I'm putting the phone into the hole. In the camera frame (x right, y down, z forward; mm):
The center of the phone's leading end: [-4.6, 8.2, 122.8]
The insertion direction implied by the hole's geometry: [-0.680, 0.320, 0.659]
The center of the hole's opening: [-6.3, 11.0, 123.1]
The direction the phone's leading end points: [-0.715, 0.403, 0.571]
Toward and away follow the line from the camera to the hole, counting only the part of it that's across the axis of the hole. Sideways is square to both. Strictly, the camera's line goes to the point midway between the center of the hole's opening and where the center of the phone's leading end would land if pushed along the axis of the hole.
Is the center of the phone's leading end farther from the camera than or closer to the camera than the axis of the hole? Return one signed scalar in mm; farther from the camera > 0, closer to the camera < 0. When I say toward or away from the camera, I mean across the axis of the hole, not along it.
1.4
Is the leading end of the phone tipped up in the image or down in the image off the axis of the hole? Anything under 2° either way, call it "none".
Down
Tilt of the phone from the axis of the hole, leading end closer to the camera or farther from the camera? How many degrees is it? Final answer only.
Closer, 6°
